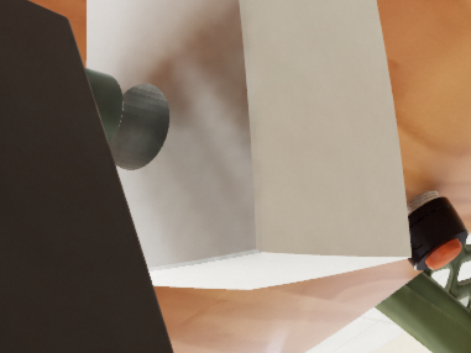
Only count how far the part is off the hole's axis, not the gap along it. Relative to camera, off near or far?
Far

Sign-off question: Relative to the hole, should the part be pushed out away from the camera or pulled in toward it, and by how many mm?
In toward the camera, 0.8 mm
